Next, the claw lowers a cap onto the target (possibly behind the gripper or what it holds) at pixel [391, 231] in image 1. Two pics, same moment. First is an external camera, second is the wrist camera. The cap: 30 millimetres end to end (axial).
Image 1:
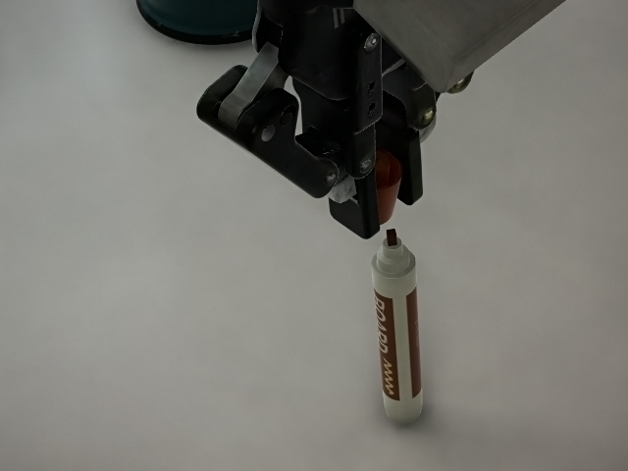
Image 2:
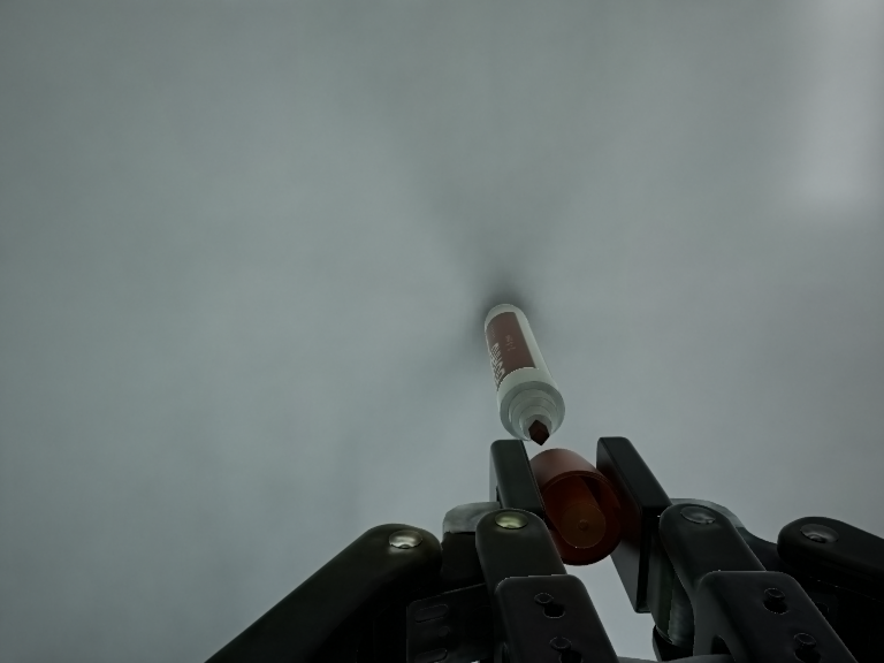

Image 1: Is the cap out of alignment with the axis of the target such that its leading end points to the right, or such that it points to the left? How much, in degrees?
8° left
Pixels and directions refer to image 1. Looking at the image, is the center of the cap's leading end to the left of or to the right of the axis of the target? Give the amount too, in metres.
0.0074 m left
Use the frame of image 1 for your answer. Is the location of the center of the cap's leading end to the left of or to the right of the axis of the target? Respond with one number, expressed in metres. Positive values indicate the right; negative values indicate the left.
-0.0074
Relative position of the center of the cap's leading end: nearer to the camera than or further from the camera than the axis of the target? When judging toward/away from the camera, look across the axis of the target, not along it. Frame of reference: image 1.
further
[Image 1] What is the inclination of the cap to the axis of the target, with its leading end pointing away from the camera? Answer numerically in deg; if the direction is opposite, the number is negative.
+10
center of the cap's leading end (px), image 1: (370, 207)
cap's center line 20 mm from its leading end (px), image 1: (375, 177)
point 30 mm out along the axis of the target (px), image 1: (387, 176)
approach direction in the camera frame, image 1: [0.08, 0.69, 0.71]
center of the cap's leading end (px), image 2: (557, 485)
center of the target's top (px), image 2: (540, 437)
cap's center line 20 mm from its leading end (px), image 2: (573, 510)
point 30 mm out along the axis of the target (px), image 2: (558, 496)
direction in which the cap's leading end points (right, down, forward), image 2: [-0.01, -0.04, 1.00]
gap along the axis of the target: 0.0105 m
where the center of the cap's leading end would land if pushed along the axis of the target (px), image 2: (551, 466)
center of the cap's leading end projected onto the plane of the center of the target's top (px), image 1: (371, 226)
